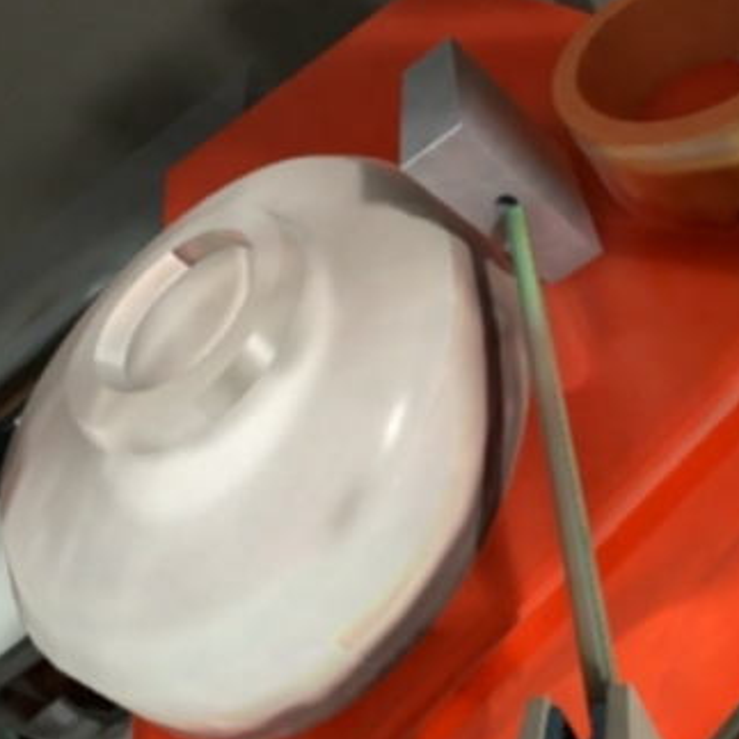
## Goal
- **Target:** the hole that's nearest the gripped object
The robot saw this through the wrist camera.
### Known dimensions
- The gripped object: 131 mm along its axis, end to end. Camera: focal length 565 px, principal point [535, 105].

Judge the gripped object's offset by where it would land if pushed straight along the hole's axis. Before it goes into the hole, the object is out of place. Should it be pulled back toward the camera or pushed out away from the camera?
Pulled back

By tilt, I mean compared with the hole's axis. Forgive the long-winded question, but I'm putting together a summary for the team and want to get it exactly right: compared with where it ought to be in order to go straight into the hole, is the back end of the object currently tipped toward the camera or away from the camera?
Away

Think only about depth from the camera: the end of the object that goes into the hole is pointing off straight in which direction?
Toward the camera

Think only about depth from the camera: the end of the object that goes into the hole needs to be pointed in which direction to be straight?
Away from the camera

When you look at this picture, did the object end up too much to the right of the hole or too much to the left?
right

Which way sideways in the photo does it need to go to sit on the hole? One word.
left

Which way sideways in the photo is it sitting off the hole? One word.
right
